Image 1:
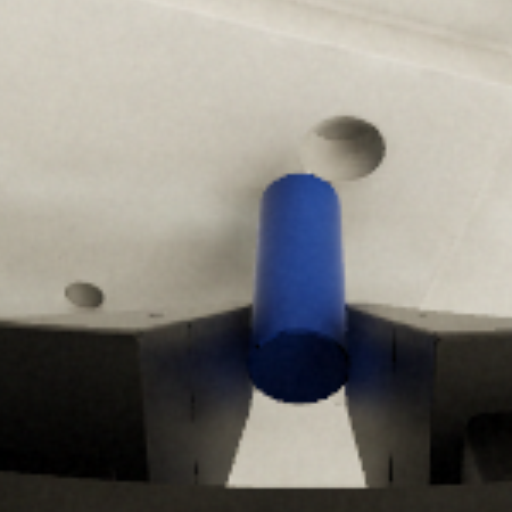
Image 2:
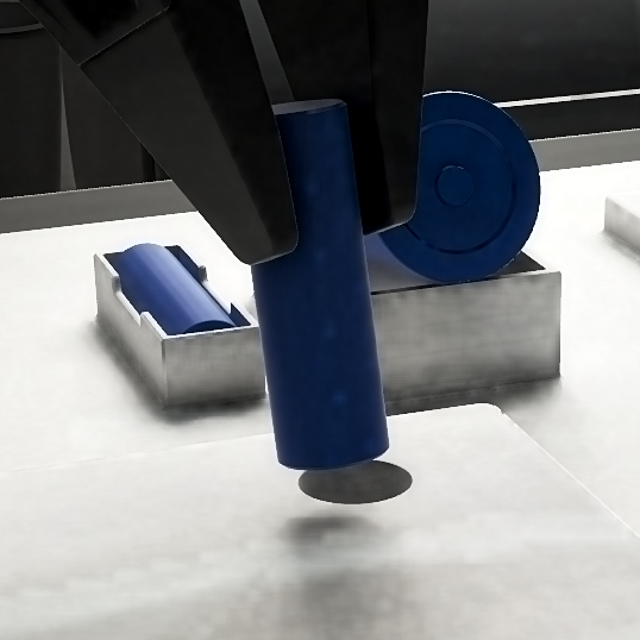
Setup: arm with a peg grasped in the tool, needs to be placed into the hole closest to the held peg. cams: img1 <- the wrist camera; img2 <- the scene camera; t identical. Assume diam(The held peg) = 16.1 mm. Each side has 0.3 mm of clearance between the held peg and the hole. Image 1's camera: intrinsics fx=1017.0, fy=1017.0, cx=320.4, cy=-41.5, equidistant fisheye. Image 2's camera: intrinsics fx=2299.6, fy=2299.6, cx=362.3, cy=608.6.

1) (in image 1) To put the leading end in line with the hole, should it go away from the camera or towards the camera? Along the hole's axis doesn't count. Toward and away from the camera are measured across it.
Towards
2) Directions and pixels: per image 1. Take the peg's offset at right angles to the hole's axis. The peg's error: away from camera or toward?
Away from the camera.
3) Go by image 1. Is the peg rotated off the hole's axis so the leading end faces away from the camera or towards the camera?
Away
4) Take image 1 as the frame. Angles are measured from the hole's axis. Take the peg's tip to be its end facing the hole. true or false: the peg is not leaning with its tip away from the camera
false
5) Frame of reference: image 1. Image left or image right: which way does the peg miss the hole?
Image left
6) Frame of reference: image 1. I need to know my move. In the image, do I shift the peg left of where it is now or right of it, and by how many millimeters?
Right of it, 8.8 mm
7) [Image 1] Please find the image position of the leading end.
(299, 207)
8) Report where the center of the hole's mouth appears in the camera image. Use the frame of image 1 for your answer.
(342, 150)
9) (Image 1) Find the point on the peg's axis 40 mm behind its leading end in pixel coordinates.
(299, 334)
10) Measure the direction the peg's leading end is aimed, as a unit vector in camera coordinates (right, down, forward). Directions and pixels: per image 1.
[-0.01, -0.31, 0.95]
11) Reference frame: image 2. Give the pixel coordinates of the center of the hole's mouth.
(355, 480)
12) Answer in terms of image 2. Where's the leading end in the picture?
(334, 455)
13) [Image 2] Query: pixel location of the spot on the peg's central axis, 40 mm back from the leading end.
(296, 174)
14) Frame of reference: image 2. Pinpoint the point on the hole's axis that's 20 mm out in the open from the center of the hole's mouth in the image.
(352, 353)
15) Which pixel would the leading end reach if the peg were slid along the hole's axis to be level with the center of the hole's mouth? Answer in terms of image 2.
(335, 510)
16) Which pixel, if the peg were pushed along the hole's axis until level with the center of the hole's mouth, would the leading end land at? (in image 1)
(299, 179)
